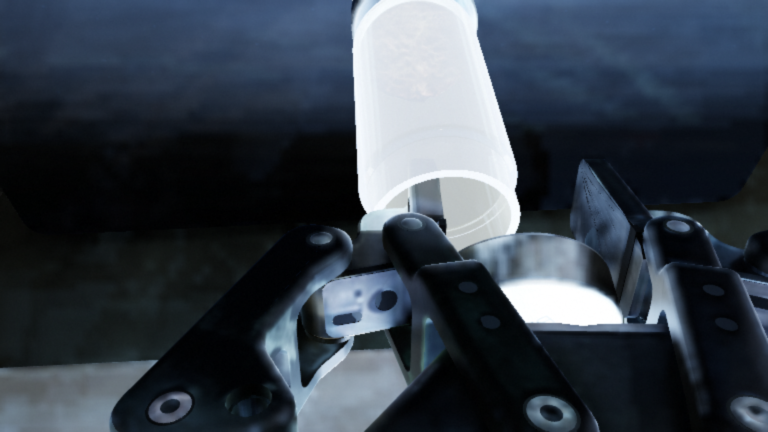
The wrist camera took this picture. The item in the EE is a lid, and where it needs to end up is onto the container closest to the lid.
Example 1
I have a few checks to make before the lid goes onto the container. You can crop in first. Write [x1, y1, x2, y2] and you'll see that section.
[200, 10, 600, 410]
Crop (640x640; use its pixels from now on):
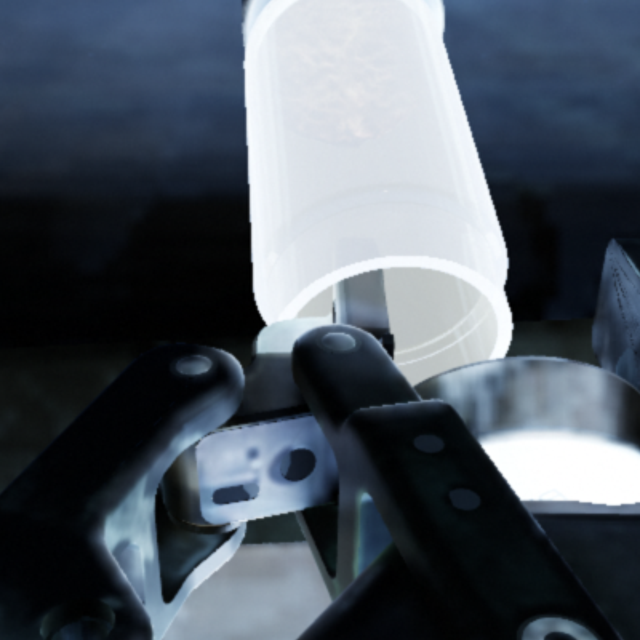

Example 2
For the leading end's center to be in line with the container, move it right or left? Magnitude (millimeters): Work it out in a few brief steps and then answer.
Leading end at (508, 446), container at (391, 345)
Gap along the axis ≈ 14.9 mm
Pushed straight on, it lands at (489, 373)
Its miss has a component of 90.5 px right
Scale that way ≈ 6.25 px/mm
Offset = 90.5 / 6.25 = 14.5 mm
Answer: Left, 14.5 mm

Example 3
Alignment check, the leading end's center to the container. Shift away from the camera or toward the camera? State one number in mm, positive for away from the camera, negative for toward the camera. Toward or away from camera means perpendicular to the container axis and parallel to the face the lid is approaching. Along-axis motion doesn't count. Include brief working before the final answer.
Leading end at (508, 446), container at (391, 345)
Gap along the axis ≈ 14.9 mm
Pushed straight on, it lands at (489, 373)
Its miss has a component of 47.0 px away from the camera
Scale that way ≈ 4.02 px/mm
Offset = 47.0 / 4.02 = 11.7 mm
Answer: -11.7

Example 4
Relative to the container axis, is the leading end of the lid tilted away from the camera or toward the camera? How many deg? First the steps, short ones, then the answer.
If it were straight, the lid would be seen about 55° from end-on
It's seen about 56° from end-on
Its back end leans 56 - 55 = 1° away from the camera, so its leading end points toward the camera
Answer: Toward, 1°

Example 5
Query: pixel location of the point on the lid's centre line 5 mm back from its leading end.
(512, 474)

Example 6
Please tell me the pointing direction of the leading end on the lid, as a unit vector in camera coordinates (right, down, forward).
[0.02, -0.74, 0.67]

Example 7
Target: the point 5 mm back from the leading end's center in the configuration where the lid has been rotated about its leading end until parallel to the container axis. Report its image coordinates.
(514, 473)

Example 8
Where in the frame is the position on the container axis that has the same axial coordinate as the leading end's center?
(403, 419)

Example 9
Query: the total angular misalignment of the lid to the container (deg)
4°
